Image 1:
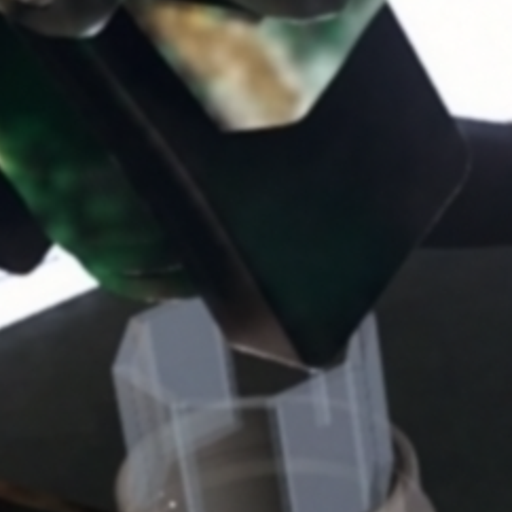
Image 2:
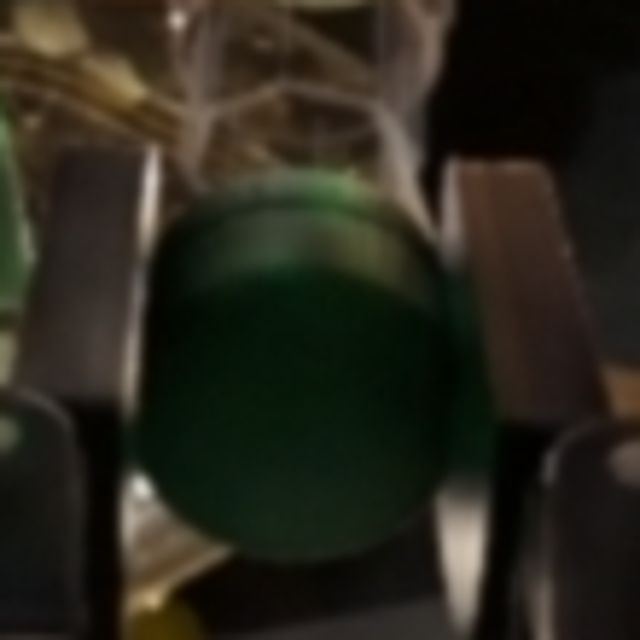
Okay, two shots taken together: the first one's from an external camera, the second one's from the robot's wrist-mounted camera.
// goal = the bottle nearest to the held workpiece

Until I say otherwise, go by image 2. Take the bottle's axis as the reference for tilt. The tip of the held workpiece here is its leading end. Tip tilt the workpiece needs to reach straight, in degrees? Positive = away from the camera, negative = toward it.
-25.3°
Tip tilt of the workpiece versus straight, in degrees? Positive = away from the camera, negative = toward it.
+25.3°
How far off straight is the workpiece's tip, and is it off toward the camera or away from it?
25.3°, away from the camera
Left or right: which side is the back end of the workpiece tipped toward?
Right
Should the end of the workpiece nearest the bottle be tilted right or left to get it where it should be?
right
